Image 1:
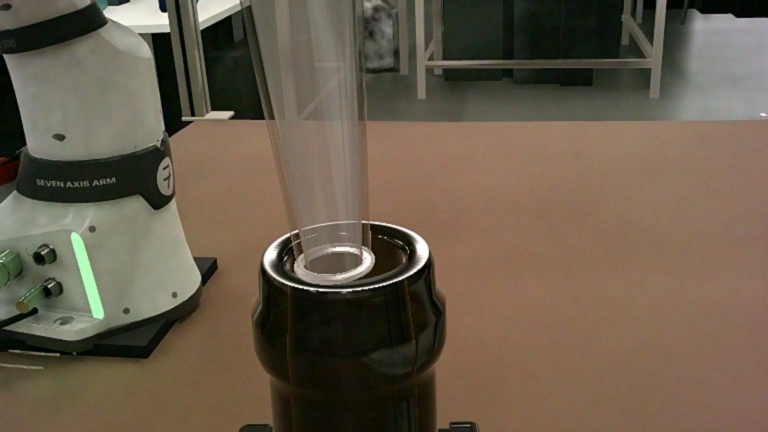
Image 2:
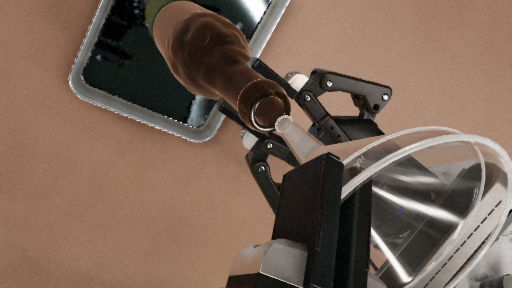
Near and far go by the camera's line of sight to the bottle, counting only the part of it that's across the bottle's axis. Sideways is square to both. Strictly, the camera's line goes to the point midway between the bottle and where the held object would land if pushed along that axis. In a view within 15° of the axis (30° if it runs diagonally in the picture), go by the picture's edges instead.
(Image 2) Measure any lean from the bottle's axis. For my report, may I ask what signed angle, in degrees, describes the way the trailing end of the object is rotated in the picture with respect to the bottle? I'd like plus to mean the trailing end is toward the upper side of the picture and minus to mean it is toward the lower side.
-2°
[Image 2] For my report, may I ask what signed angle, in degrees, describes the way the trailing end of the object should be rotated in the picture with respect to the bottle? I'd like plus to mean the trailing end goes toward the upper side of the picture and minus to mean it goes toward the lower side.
+2°
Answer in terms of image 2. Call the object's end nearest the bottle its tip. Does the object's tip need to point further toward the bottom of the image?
Yes
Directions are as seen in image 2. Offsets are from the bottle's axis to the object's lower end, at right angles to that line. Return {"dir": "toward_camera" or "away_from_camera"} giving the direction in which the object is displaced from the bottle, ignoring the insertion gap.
{"dir": "away_from_camera"}
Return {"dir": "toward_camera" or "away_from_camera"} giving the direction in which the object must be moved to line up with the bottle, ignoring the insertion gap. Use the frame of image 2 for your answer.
{"dir": "toward_camera"}
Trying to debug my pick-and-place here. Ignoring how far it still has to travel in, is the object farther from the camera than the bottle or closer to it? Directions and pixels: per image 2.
Farther
